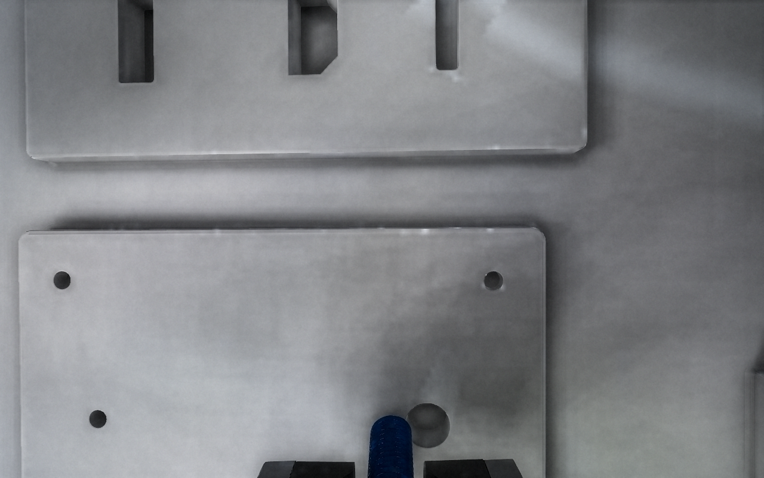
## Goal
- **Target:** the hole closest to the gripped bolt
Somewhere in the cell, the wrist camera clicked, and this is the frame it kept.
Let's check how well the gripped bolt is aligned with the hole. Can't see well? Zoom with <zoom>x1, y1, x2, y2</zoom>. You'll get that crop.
<zoom>290, 268, 500, 478</zoom>
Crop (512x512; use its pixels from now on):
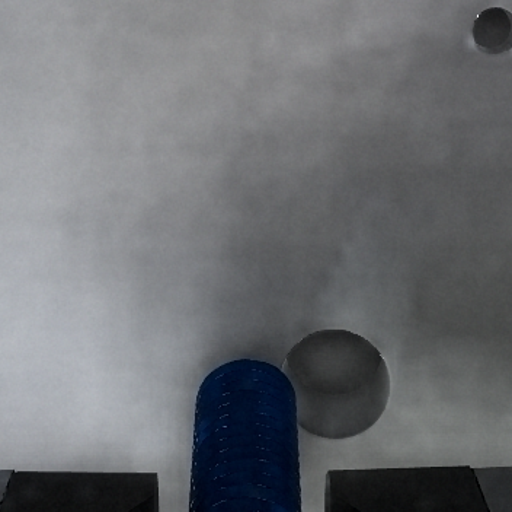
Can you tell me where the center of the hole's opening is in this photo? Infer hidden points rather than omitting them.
(334, 384)
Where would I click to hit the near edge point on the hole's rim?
(337, 330)
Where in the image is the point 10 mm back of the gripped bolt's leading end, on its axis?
(245, 484)
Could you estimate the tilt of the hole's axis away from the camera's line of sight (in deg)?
21 deg
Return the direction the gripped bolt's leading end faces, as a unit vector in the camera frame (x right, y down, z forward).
[0.02, -0.28, 0.96]
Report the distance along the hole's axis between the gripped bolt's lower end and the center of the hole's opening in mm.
2.0 mm
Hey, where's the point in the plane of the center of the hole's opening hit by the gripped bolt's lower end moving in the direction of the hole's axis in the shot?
(247, 388)
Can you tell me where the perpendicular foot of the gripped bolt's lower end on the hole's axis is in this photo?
(335, 393)
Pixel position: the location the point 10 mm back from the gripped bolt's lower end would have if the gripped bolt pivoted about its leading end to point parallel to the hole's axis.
(238, 450)
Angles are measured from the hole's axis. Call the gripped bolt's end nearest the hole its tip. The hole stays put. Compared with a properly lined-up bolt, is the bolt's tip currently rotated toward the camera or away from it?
The tip is rotated 15° toward the camera.
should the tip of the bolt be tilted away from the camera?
yes
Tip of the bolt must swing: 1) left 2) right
2
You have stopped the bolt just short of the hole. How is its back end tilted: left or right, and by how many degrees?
Right, 4°
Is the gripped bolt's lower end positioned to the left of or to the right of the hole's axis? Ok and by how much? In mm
Left, 7.2 mm
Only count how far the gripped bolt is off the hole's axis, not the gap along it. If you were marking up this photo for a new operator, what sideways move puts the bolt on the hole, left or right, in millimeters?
Right, 7.2 mm
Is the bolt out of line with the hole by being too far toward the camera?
No
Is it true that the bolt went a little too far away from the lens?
Yes
